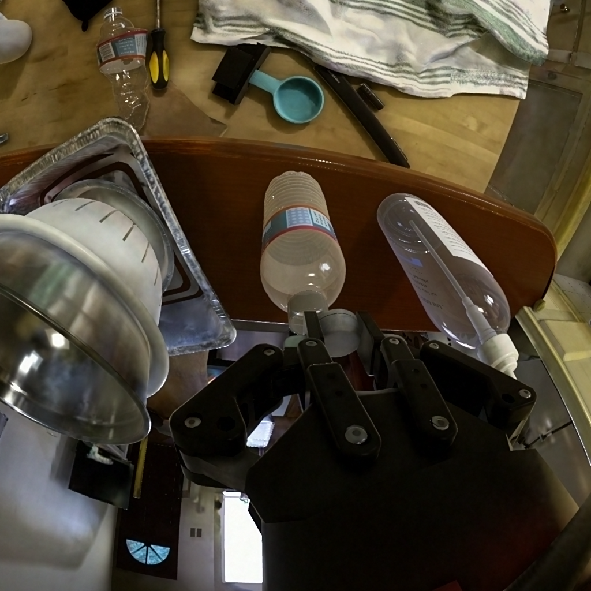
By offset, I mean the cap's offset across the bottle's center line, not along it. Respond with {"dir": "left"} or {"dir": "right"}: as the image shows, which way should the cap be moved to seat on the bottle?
{"dir": "left"}
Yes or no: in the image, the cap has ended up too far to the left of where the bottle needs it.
No
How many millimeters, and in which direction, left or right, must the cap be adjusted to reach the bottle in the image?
14.8 mm, left
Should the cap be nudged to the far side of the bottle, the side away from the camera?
Yes
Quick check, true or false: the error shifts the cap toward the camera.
True
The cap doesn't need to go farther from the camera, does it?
Yes, it does.
